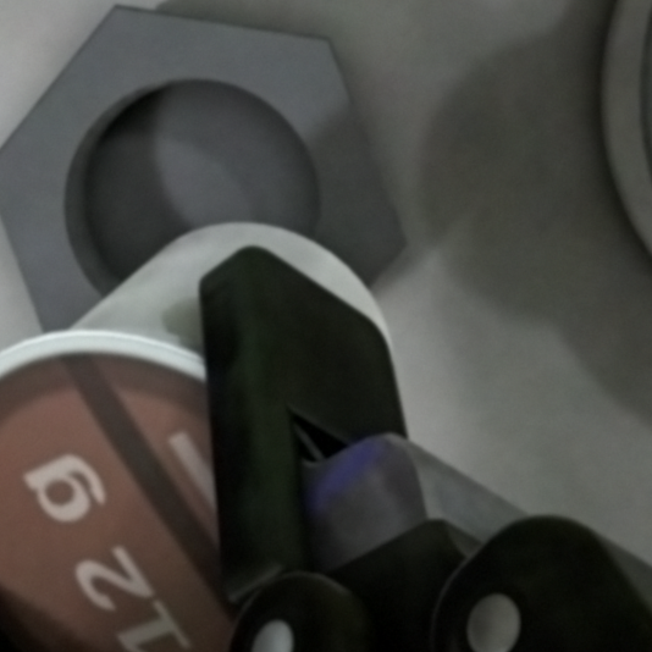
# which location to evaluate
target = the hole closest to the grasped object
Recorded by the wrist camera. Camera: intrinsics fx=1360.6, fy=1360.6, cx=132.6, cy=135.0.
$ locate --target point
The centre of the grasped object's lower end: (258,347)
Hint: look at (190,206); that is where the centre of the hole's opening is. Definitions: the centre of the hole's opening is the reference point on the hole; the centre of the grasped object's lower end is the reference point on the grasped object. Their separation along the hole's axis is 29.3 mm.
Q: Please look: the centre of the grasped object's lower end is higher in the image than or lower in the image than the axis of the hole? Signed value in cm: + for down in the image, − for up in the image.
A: 1.63
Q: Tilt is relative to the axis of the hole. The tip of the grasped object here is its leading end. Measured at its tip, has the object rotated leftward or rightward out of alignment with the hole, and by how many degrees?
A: Rightward, 14°
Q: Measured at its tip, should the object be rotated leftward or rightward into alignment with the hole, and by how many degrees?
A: Leftward, 14°
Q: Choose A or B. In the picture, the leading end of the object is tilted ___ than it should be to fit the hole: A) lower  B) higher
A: B
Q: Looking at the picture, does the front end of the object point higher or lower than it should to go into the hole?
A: higher
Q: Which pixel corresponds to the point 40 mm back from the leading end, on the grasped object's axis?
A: (151,517)
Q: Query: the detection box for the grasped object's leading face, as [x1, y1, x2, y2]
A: [130, 219, 395, 469]
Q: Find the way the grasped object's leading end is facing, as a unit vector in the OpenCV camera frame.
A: [0.37, -0.31, 0.88]
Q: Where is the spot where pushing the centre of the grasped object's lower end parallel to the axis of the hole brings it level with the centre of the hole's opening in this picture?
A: (266,313)
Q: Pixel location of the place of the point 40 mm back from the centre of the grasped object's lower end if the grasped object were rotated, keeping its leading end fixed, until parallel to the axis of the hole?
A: (242,416)
